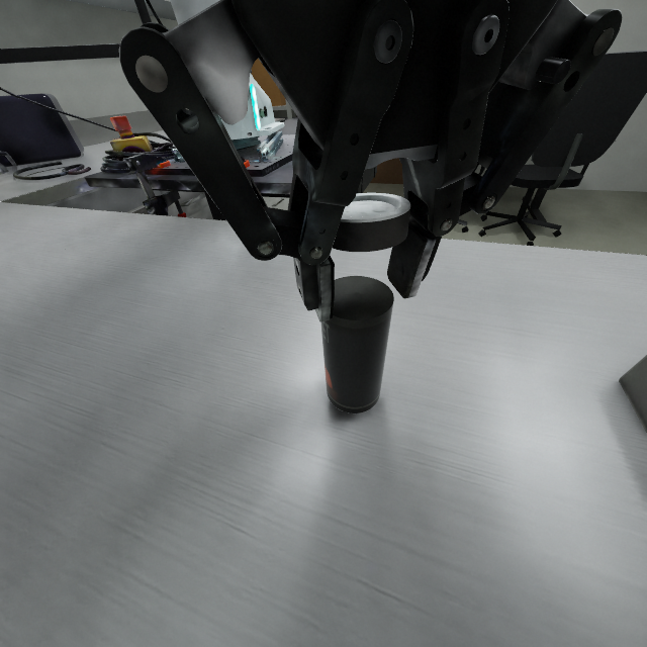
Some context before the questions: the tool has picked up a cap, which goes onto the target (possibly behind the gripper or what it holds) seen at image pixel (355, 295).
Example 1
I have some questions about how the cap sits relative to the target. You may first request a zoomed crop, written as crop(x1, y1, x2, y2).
crop(290, 170, 460, 340)
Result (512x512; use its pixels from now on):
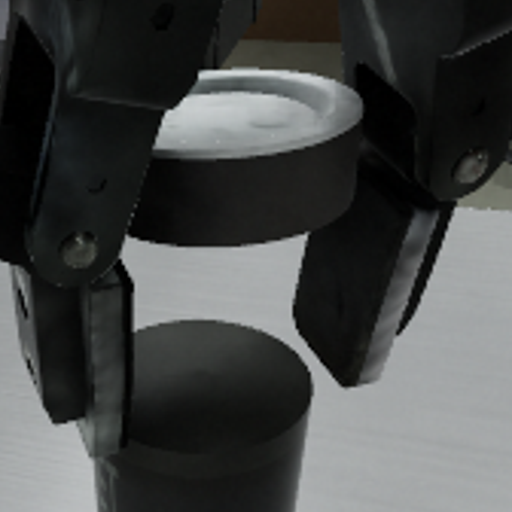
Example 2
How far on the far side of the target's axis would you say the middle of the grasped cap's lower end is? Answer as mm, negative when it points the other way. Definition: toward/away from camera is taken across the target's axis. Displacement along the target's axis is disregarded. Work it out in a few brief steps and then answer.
Lower end at (218, 192), target at (198, 379)
Gap along the axis ≈ 33.1 mm
Pushed straight on, it lands at (210, 366)
Its miss has a component of 13.7 px away from the camera
Scale that way ≈ 3.26 px/mm
Offset = 13.7 / 3.26 = 4.2 mm
Final answer: 4.2
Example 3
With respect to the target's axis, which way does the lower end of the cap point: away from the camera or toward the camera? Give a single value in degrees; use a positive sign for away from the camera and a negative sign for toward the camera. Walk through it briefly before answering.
Lower end at (218, 192)
10 mm back along its center line: (219, 126)
If it were straight, that would be at (221, 127)
The difference has a component of 1.4 px away from the camera
At about 2.5 px/mm, that's 1.4 / 2.5 = 0.6 mm
Its tail end leans asin(0.6 / 10) = 3° that way, so its lower end points toward the camera
Final answer: -3
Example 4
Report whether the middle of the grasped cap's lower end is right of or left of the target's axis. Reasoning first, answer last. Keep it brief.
Lower end at (218, 192), target at (198, 379)
Gap along the axis ≈ 33.1 mm
Pushed straight on, it lands at (210, 366)
Its miss has a component of 12.1 px right
Scale that way ≈ 5.55 px/mm
Offset = 12.1 / 5.55 = 2.2 mm
Final answer: right
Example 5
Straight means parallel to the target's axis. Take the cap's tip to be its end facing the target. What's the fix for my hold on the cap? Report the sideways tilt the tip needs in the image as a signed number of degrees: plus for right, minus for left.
-2°
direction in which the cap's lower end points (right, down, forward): [0.08, 0.78, 0.63]
